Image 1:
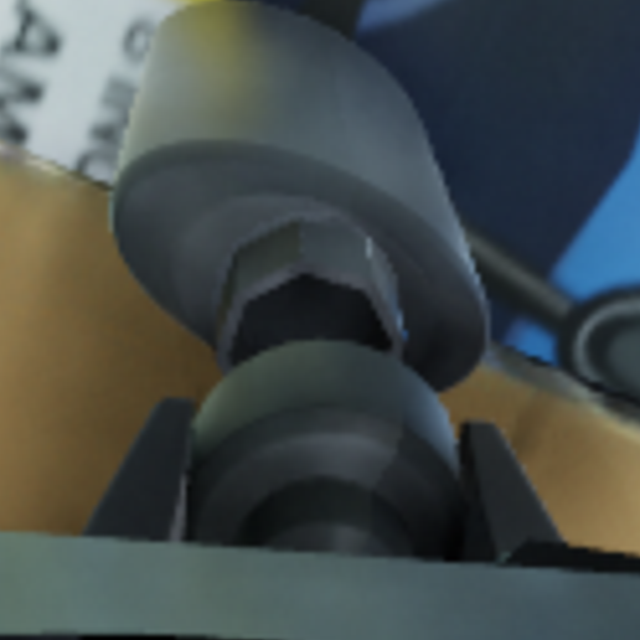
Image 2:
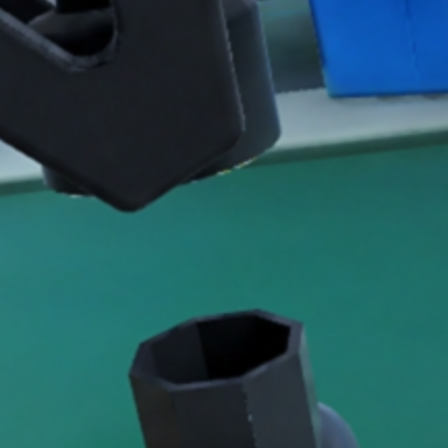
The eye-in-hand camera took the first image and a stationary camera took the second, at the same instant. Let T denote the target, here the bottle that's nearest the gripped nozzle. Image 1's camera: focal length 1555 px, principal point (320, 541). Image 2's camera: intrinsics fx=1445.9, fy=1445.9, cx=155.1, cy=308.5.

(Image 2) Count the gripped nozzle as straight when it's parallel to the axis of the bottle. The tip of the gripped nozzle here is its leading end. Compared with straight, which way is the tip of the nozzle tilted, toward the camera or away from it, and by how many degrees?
Toward the camera, 1.8°
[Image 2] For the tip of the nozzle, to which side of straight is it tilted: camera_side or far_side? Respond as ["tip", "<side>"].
["tip", "camera_side"]
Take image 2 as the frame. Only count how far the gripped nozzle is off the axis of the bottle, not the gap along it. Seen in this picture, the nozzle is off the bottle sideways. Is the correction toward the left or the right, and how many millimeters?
Toward the right, 1.4 mm
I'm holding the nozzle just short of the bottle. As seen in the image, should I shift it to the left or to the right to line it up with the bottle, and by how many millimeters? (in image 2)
To the right, 1.4 mm
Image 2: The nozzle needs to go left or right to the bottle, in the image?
Right
